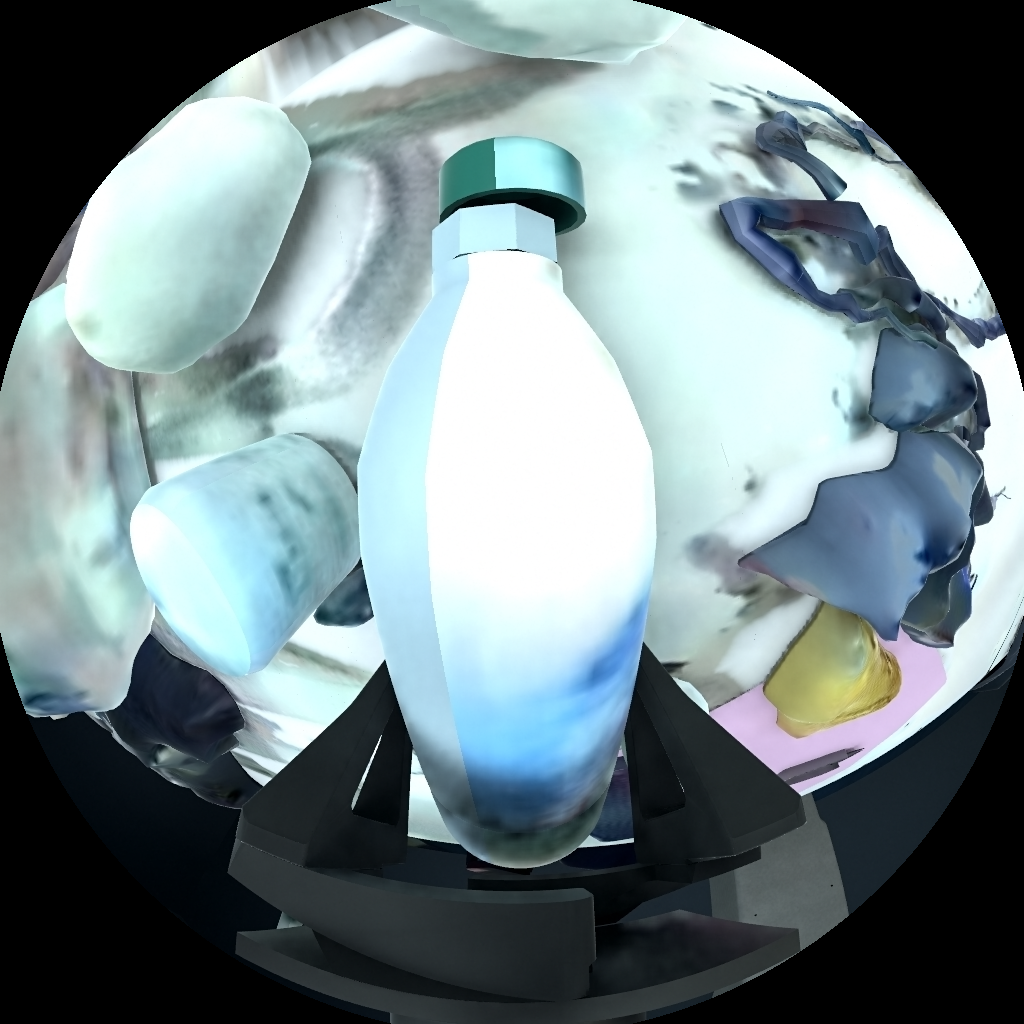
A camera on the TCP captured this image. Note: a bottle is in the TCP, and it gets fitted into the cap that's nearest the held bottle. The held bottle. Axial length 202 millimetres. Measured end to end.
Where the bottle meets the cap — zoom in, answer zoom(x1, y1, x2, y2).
zoom(120, 140, 700, 720)
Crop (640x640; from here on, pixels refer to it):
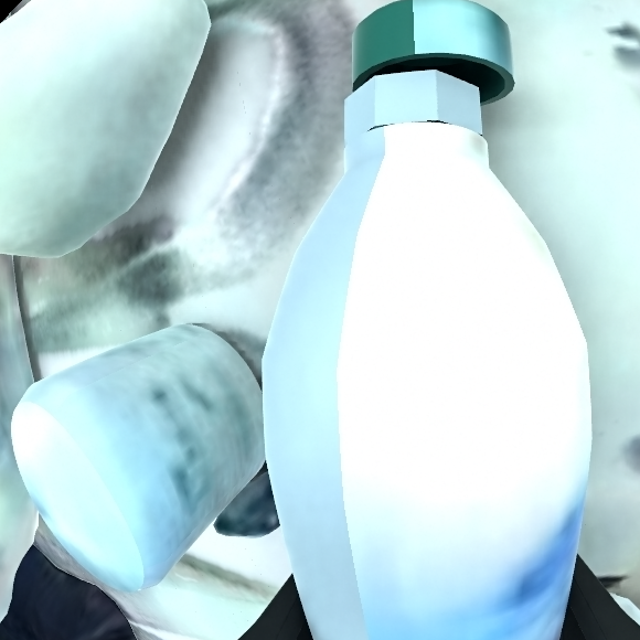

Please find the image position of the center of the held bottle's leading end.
[413, 102]

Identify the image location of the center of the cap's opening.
[433, 87]

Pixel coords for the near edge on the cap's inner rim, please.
[434, 56]

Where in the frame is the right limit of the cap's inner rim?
[505, 88]

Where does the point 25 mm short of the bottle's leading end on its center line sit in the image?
[418, 209]

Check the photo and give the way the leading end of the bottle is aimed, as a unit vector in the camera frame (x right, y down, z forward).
[-0.04, -0.96, -0.28]

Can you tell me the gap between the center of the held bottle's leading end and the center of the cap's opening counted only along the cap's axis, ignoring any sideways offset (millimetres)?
4

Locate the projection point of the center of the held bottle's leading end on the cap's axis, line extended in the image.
[434, 102]

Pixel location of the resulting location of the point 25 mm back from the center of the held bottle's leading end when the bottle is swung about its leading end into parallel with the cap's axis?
[418, 211]

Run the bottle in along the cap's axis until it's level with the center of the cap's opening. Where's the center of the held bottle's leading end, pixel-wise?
[413, 87]

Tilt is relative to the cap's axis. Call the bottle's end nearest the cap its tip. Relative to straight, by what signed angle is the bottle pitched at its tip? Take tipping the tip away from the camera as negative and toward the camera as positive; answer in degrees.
-6°

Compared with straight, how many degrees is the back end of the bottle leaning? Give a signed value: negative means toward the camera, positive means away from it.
-6°

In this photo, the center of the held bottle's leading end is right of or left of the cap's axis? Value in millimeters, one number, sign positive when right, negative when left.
-4

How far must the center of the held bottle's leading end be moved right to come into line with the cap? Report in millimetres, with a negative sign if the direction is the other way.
4

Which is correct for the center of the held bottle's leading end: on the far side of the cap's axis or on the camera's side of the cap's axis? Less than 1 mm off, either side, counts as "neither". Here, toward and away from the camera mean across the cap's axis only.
neither
